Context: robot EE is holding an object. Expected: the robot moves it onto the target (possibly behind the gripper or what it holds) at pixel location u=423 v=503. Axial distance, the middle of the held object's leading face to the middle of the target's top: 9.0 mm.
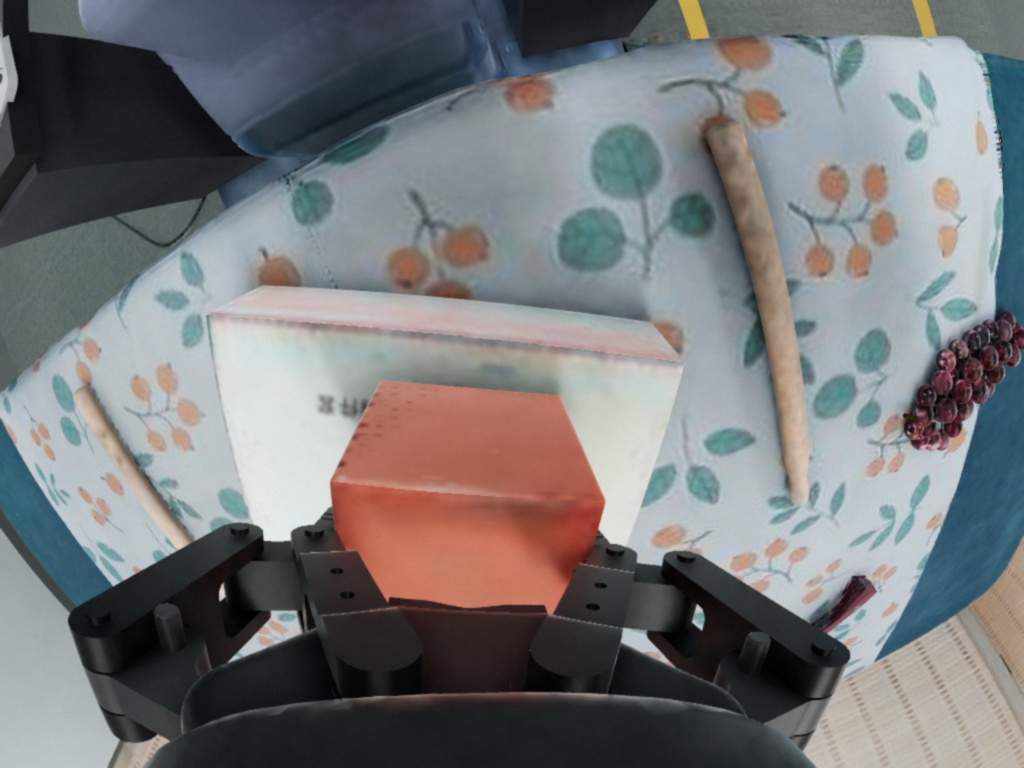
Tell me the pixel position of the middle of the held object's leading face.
(463, 465)
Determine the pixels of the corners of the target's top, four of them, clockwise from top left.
(204, 313), (687, 361), (597, 621), (268, 577)
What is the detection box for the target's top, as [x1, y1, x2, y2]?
[204, 313, 687, 621]
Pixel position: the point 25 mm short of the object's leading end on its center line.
(462, 502)
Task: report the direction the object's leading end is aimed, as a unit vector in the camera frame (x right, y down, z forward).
[-0.08, -0.37, 0.93]
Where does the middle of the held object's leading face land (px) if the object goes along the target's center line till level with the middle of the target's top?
(466, 453)
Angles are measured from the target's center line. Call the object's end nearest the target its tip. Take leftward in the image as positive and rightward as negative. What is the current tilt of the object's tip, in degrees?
4.2°
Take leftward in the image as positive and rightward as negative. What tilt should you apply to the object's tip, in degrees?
-4.2°
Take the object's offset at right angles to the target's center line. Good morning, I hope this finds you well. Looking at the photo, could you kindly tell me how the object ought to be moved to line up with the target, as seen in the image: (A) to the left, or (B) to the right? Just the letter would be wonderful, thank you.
A
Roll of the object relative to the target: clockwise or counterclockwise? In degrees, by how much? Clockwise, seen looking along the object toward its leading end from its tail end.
1.0° clockwise
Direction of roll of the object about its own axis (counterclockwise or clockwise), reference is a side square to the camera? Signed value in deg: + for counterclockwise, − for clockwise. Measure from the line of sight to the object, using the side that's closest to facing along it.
-2.5
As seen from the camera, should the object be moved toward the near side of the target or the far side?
far
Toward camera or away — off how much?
33.6 mm toward the camera.
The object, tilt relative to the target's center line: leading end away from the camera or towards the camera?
away
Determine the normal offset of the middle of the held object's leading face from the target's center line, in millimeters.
36.1
